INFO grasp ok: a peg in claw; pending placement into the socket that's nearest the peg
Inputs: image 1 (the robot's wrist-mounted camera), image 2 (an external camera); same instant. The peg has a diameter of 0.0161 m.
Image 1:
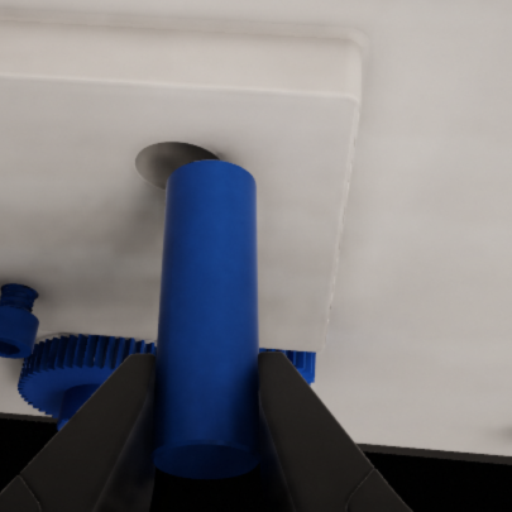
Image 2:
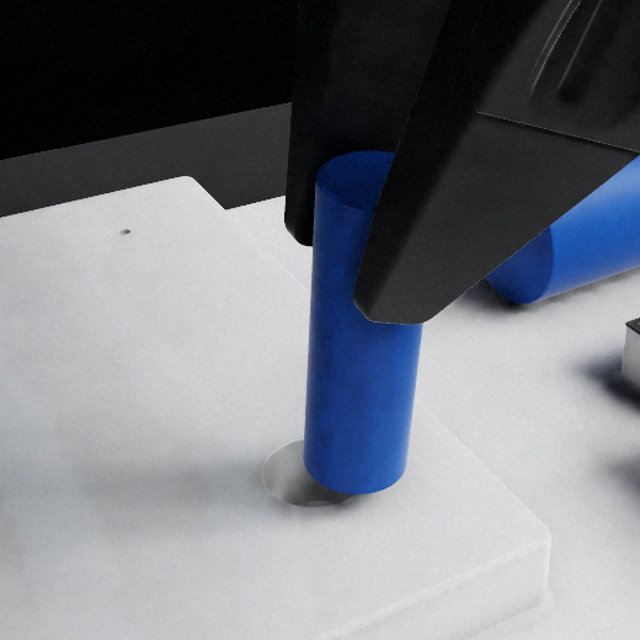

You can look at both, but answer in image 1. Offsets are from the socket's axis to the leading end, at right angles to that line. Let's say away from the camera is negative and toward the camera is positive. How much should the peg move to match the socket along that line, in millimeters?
-4.6 mm
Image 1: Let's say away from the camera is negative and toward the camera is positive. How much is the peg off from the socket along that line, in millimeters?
+4.6 mm
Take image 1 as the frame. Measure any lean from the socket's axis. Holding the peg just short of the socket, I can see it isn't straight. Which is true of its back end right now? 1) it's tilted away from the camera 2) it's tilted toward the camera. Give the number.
2
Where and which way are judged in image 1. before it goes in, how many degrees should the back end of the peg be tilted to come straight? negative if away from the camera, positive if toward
-3°
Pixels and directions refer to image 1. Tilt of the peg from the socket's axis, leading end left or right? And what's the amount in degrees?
5° left
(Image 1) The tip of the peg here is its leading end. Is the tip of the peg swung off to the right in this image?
No.
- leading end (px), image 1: (211, 184)
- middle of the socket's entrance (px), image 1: (179, 169)
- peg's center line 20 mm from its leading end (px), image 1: (209, 283)
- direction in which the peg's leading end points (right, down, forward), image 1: [0.00, -0.79, 0.61]
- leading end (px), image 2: (355, 459)
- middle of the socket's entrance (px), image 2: (315, 470)
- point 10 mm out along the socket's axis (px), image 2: (313, 420)
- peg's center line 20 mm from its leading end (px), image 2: (363, 357)
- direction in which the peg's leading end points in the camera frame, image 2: [-0.07, 0.84, 0.54]
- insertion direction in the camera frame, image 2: [0.01, 0.87, 0.49]
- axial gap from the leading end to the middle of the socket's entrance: 5.4 mm
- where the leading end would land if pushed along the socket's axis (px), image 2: (355, 486)
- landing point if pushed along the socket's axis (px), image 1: (214, 160)
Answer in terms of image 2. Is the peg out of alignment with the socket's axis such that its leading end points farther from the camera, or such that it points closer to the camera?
farther
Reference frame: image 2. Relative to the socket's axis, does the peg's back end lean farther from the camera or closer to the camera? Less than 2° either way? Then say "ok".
closer
